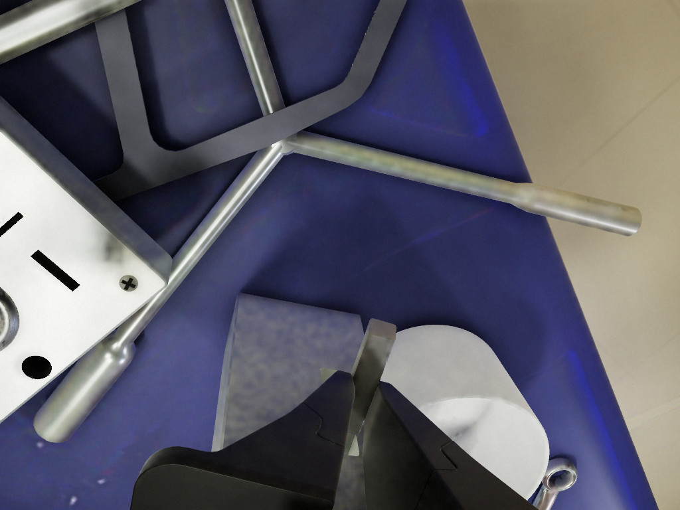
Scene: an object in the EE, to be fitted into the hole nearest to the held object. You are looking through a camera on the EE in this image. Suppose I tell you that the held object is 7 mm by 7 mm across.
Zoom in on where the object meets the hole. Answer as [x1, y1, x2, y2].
[250, 310, 440, 500]
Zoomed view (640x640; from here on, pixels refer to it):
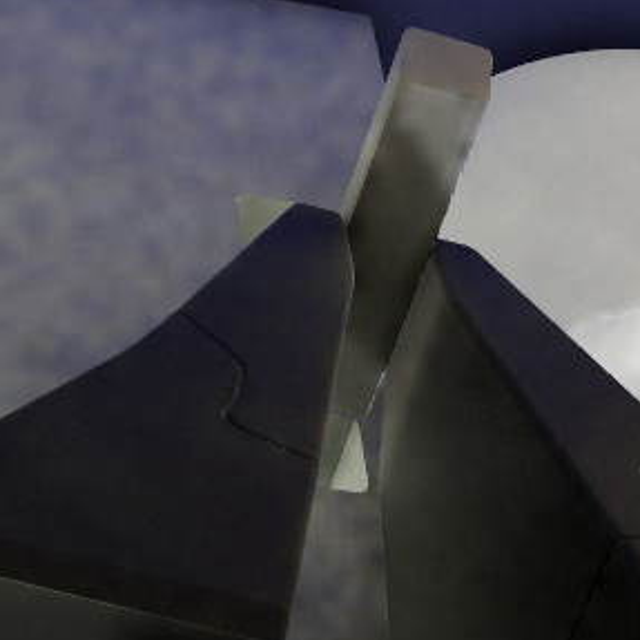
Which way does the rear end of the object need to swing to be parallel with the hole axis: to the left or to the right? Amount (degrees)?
Left, 1 degree
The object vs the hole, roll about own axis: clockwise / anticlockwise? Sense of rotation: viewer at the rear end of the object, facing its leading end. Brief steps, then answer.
Across its leading end, its midline runs from x=288, y=367 to x=370, y=391
Matched to the hole, that would run from x=288, y=373 to x=370, y=385
So it's rolled about 11° clockwise
Answer: Clockwise
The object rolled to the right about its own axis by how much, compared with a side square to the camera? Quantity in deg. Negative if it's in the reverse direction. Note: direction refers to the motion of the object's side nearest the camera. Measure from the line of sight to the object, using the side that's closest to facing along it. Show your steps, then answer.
Across its leading end, its midline runs from x=288, y=367 to x=370, y=391
Square to the camera, that would run from x=289, y=363 to x=369, y=395
So it's rolled about 9° to the right
Answer: 9
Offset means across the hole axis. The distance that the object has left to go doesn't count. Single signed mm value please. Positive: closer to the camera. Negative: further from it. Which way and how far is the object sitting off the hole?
-4.0
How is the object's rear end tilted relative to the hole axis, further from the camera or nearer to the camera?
Nearer
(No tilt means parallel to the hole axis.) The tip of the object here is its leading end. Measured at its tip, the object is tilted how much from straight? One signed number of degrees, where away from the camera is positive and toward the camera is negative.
+4°
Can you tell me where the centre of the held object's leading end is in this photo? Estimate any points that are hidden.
x=329, y=379
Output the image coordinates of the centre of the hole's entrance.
x=312, y=447
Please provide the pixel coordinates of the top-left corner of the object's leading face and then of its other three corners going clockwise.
x=293, y=338, x=374, y=361, x=367, y=422, x=283, y=398
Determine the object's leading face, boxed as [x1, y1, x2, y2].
[283, 338, 374, 422]
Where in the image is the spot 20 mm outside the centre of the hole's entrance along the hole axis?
x=380, y=251
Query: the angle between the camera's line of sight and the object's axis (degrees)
48 degrees
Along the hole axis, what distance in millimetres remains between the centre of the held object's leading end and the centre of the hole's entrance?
3.8 mm
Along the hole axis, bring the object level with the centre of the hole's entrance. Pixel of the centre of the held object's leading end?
x=317, y=414
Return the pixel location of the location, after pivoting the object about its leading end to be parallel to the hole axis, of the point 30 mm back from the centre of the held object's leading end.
x=435, y=76
